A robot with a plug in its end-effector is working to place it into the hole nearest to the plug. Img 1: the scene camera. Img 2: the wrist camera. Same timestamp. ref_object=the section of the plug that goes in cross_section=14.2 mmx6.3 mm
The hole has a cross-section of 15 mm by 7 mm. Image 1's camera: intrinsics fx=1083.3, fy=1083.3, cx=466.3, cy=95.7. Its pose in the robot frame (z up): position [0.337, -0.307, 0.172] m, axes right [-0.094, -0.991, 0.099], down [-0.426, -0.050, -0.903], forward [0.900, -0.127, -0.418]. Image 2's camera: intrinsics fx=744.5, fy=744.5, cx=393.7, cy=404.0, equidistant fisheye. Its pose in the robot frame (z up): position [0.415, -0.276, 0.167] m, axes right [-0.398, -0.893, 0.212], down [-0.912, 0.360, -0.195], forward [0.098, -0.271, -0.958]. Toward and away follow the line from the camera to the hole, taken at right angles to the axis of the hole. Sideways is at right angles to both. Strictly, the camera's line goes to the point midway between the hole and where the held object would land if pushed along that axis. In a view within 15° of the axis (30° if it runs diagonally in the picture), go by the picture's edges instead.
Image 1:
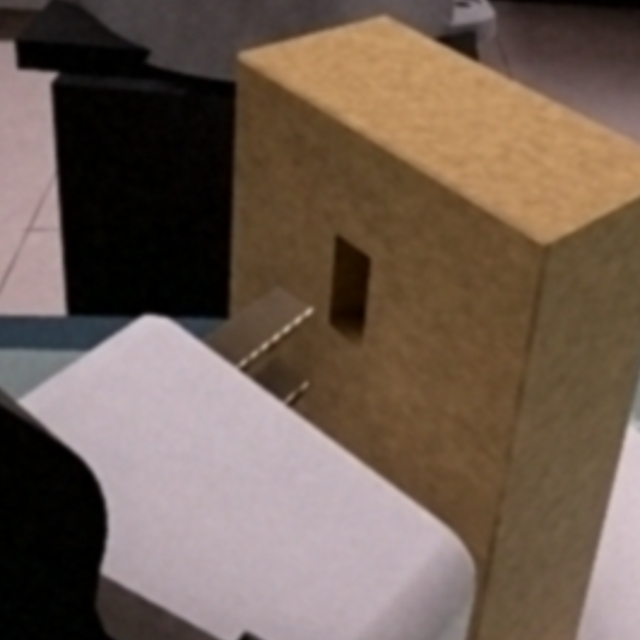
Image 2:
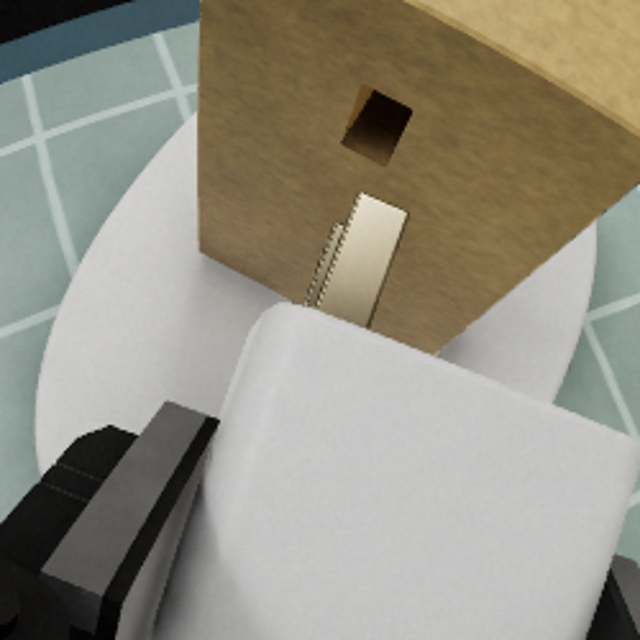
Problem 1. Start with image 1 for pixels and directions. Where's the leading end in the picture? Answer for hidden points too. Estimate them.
[295, 336]

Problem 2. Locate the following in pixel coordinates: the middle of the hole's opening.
[349, 292]

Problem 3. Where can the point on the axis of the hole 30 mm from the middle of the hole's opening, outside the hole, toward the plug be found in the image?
[147, 388]

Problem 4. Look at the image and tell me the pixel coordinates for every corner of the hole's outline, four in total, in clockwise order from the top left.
[335, 232], [371, 257], [362, 350], [328, 324]

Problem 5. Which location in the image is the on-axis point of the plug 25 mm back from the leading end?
[127, 470]

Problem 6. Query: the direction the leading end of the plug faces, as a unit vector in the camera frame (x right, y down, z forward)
[0.59, -0.40, 0.70]

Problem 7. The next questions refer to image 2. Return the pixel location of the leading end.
[369, 217]

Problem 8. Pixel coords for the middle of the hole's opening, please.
[374, 128]

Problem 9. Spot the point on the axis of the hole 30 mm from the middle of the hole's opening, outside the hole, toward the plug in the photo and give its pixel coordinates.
[261, 322]

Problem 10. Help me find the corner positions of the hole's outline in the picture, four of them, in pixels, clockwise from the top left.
[362, 83], [414, 110], [385, 167], [340, 144]

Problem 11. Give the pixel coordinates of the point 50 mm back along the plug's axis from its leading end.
[226, 627]

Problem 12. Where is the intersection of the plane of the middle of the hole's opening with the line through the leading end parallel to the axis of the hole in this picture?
[414, 137]

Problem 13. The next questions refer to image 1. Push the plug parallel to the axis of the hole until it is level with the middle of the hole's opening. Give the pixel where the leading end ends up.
[376, 297]

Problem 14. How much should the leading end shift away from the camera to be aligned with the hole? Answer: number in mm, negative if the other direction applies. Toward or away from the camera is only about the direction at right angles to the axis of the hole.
5.2

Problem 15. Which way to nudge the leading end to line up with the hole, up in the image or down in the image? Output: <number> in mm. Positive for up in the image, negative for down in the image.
2.1

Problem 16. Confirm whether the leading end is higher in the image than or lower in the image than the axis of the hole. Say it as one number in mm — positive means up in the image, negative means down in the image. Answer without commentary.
-2.1

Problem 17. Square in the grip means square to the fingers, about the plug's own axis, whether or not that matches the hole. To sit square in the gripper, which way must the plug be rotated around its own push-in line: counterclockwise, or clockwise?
It must be rotated counterclockwise, by 7 degrees.

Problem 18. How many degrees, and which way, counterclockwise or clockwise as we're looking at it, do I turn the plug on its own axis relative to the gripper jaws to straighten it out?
7 degrees counterclockwise

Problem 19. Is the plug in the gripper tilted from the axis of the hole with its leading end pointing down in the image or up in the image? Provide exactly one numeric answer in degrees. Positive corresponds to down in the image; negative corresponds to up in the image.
-11

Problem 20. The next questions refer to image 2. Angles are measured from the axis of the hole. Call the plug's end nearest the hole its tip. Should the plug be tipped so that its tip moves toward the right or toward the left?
Its tip should move toward the right.

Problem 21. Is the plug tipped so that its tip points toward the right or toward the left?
Its tip points toward the left.
